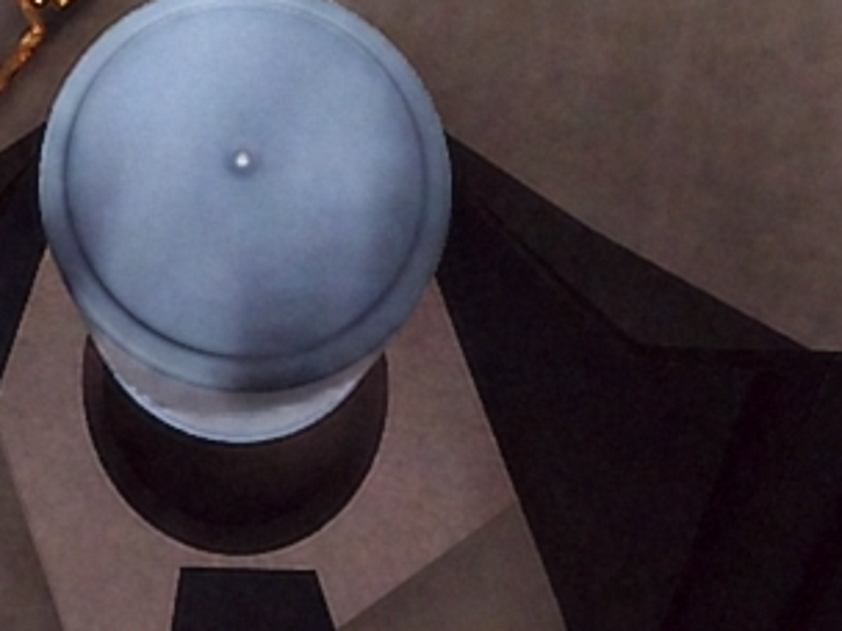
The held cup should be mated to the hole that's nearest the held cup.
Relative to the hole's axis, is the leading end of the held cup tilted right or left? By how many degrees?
0.4 deg right
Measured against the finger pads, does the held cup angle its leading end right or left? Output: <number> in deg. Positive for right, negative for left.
+0.4
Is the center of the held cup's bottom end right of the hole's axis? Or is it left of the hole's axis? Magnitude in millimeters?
0.7 mm right
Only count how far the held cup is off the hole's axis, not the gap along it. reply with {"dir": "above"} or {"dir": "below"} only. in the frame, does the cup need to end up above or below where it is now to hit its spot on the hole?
{"dir": "below"}
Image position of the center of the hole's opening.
x=234, y=365
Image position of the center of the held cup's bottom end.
x=235, y=261
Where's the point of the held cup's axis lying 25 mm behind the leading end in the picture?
x=236, y=248
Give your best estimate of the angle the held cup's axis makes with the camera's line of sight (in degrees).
7.0
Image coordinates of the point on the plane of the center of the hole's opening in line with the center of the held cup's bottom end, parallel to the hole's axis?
x=234, y=269
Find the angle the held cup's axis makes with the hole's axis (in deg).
0.8
